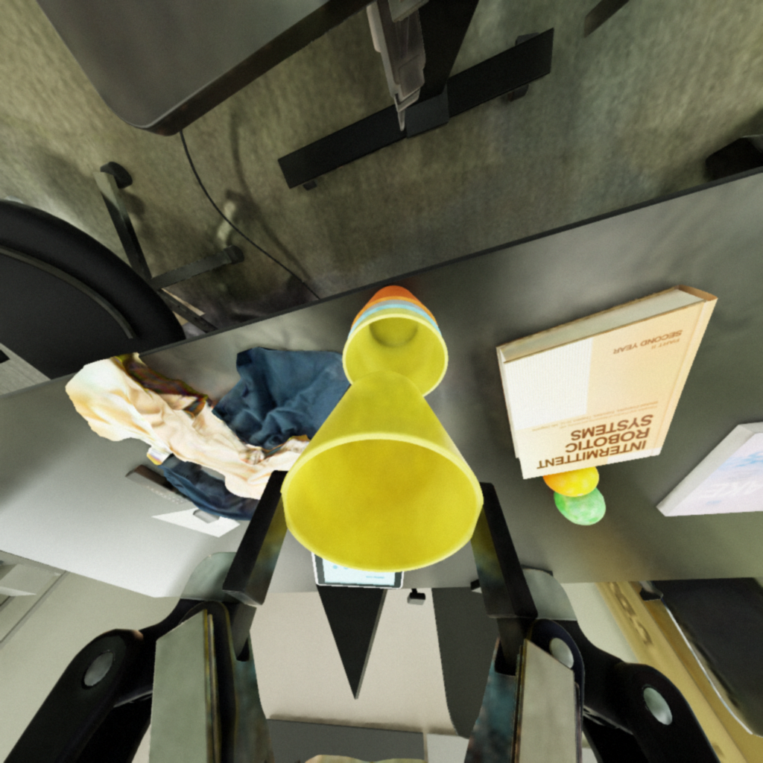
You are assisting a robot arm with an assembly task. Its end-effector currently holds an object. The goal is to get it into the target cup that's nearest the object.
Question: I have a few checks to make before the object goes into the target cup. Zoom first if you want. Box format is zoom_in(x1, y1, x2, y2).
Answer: zoom_in(240, 300, 610, 670)
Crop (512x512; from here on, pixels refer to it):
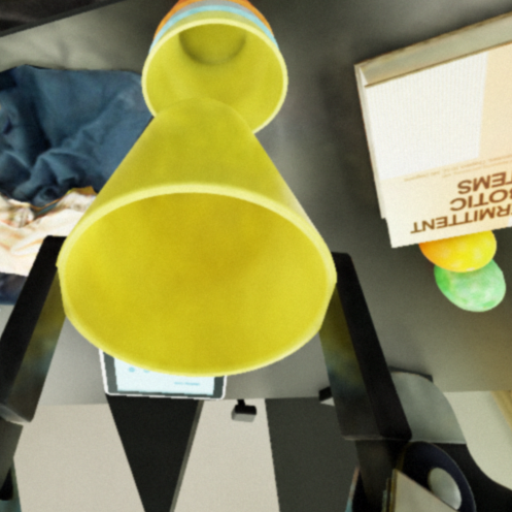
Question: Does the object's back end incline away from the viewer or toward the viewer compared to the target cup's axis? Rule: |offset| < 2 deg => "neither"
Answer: Toward
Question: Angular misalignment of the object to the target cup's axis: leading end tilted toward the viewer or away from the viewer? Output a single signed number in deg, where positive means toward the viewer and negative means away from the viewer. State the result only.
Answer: -12
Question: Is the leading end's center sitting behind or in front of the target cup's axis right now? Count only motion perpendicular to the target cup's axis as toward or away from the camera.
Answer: Behind
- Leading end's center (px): [198, 145]
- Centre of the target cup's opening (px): [214, 89]
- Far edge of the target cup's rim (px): [212, 141]
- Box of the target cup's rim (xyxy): [145, 24, 281, 140]
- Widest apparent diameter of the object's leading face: 106 px
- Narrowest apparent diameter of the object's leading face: 92 px
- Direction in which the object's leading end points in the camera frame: [0.02, -0.41, 0.91]
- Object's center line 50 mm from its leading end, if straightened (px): [195, 231]
